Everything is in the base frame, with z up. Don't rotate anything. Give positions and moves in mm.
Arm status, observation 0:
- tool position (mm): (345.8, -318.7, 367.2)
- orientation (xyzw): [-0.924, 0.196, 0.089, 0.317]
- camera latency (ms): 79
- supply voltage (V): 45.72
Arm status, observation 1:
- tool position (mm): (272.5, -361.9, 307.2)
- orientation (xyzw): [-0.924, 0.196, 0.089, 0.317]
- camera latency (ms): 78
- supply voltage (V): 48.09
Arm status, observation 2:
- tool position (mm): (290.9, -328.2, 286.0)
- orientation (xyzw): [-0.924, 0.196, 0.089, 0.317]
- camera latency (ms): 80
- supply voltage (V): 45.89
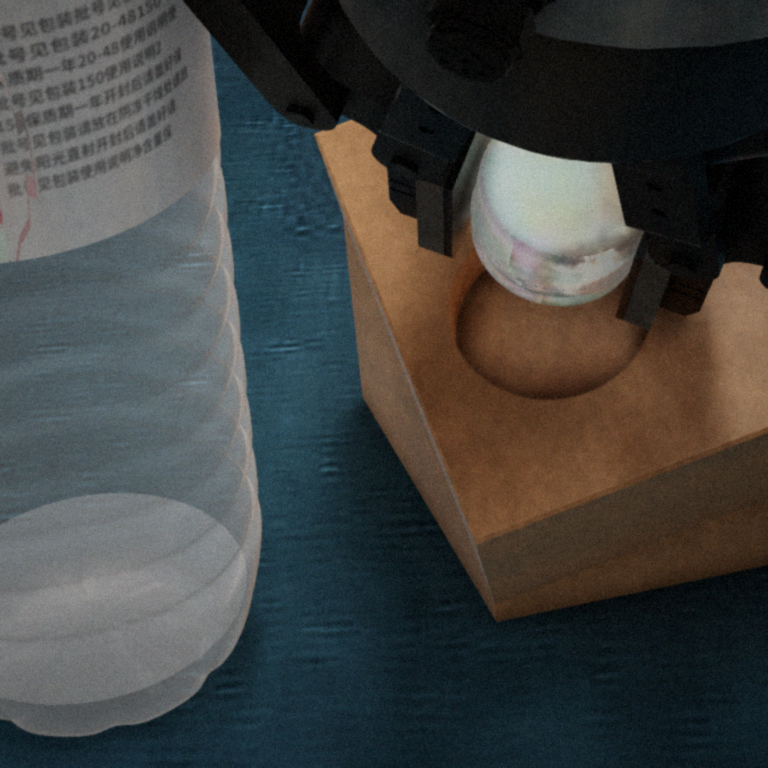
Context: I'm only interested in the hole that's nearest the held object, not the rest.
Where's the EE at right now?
(290.9, -328.2, 286.0)

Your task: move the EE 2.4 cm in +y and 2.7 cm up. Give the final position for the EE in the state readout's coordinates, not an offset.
(290.9, -304.2, 313.0)

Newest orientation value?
[-0.924, 0.196, 0.089, 0.317]
